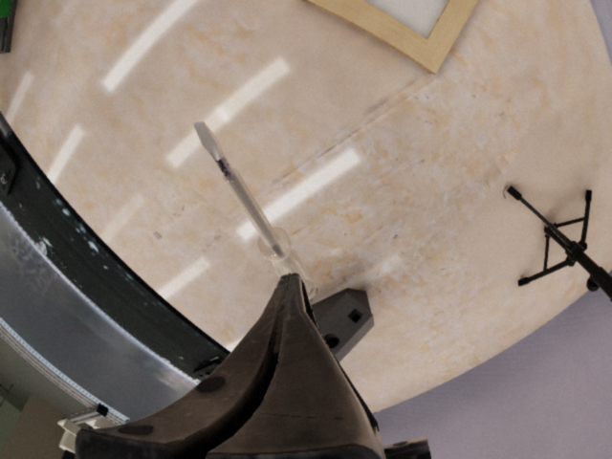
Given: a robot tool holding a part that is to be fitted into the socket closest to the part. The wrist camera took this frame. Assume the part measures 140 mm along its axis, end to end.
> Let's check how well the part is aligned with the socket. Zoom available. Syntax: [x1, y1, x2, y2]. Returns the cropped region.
[240, 240, 390, 390]
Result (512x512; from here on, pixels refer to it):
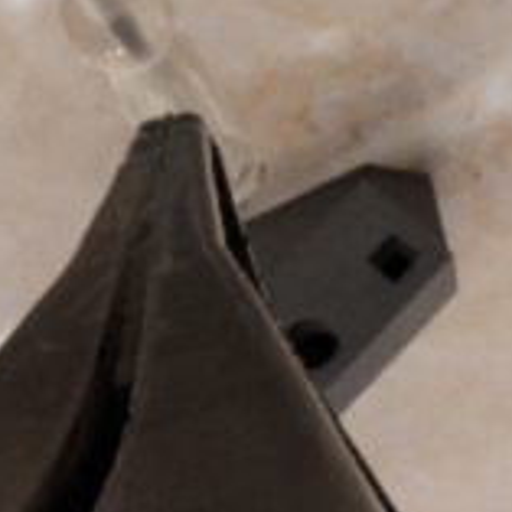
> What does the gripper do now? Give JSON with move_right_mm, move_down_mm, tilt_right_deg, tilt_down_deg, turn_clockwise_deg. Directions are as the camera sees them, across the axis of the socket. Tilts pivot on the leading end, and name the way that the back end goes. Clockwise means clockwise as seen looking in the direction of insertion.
{"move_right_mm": -4.8, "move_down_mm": 3.3, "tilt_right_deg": -2, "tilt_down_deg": -5, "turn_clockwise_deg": 0}
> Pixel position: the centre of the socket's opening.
(310, 344)
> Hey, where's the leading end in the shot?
(227, 180)
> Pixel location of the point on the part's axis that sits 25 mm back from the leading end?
(198, 137)
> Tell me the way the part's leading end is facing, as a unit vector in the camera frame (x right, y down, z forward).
[0.19, 0.47, 0.86]
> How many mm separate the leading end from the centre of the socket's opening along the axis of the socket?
Unclear at this size: probably 99 to 131 mm. A closer look would settle it.
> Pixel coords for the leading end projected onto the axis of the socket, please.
(202, 199)
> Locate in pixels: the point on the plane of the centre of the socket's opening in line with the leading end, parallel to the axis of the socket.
(325, 331)
